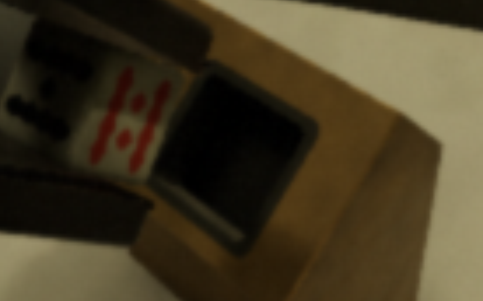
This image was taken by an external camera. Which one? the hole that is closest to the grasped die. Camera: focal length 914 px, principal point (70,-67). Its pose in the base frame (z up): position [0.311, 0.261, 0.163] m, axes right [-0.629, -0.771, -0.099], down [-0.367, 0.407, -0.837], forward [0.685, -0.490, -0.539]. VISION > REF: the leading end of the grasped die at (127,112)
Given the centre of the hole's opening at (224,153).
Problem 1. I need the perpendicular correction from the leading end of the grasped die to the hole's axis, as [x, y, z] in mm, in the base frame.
[-1.4, -0.6, 0.6]

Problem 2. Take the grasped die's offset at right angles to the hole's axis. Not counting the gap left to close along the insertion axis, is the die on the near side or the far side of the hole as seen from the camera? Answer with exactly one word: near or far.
far

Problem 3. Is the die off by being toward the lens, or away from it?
Away from the lens, 1.5 mm.

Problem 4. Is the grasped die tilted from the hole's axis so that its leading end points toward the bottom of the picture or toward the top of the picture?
up

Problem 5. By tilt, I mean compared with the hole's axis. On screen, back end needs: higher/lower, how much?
Higher, 4°

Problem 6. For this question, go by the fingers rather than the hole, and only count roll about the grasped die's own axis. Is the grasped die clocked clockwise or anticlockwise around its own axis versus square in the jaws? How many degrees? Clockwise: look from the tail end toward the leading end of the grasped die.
clockwise, 1°

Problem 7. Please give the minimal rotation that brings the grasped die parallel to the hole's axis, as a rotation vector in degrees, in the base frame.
[5, -4, 3]

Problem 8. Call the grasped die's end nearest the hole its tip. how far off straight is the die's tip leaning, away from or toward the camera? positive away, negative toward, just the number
-5°

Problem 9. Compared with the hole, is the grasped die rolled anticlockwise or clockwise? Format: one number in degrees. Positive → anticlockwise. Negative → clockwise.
9

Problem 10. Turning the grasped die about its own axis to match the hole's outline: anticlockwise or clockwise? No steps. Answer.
clockwise

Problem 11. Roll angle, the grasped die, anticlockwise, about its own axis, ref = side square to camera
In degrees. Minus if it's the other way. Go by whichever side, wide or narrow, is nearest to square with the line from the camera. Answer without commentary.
-5
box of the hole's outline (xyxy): [148, 70, 307, 244]
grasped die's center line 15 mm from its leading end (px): (52,87)
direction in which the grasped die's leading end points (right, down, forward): [0.67, 0.34, 0.66]
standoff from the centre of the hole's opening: 25.9 mm
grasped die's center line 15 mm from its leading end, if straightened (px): (63,83)
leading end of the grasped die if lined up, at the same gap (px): (137,112)
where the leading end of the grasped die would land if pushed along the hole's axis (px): (215,153)
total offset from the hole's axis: 1.6 mm
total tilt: 7°
